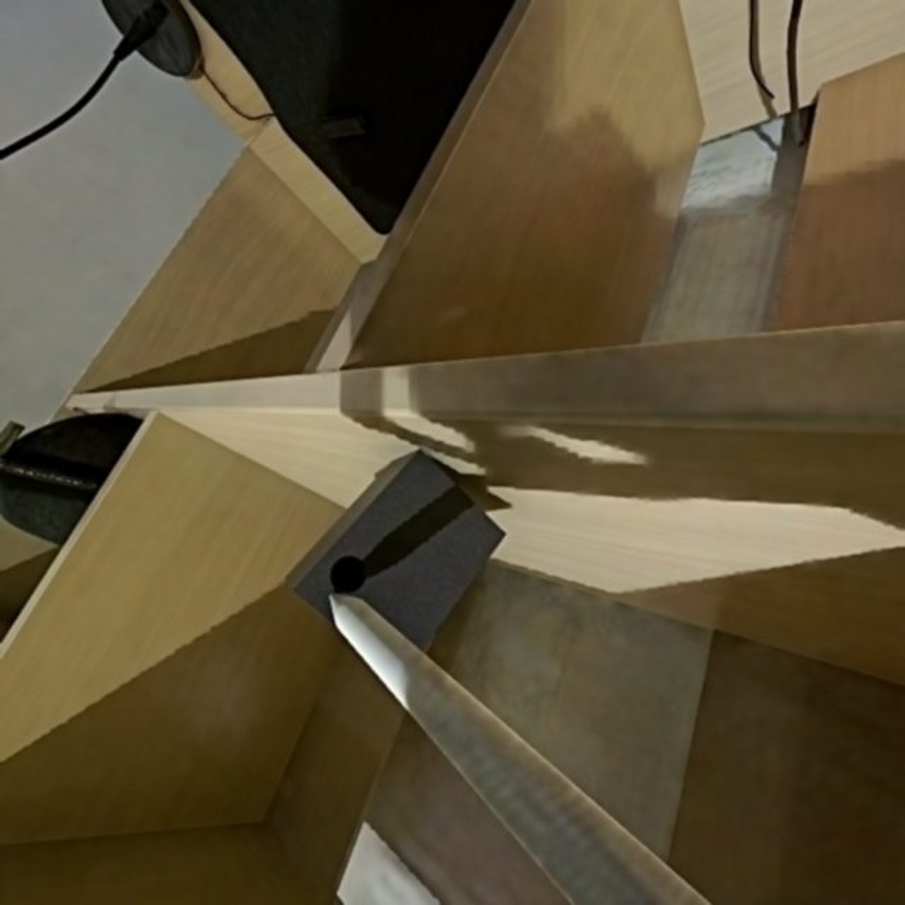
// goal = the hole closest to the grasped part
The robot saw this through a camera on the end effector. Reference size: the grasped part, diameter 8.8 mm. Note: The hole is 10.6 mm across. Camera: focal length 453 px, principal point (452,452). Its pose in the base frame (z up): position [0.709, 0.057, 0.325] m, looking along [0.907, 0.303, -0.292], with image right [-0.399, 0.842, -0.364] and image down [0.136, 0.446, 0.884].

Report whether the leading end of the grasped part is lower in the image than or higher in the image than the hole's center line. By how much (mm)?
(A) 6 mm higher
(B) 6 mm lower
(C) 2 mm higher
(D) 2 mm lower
B

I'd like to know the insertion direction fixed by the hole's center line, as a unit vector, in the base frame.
[1.00, 0.00, 0.00]

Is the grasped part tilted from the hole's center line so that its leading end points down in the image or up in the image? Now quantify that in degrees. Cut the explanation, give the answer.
9° up

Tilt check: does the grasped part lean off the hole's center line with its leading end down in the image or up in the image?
Up

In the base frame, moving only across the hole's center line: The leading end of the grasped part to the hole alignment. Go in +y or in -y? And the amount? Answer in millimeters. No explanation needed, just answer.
2 mm +y

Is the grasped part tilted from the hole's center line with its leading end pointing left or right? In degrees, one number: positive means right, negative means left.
-8

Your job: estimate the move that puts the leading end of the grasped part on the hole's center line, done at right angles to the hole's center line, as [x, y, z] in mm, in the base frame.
[0.0, 2.1, -6.9]

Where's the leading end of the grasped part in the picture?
(332,595)

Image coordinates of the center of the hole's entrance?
(348,574)

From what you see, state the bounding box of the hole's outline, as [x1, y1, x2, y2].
[330, 555, 366, 593]

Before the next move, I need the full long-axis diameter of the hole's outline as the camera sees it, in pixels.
38

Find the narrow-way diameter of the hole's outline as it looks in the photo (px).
35

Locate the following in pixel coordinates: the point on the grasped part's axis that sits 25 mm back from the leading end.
(363,626)

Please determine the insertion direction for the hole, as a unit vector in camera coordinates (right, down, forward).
[-0.40, 0.14, 0.91]

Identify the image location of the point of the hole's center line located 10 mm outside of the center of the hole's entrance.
(355,578)

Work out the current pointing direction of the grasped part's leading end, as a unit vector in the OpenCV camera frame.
[-0.52, -0.03, 0.85]

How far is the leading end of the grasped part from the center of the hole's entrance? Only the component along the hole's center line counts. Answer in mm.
Unclear when looking along the axis: roughly 0 to 8 mm. A side view would settle it.

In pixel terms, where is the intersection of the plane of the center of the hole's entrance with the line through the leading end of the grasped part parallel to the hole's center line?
(331,594)

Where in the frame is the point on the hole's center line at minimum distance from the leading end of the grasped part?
(349,574)
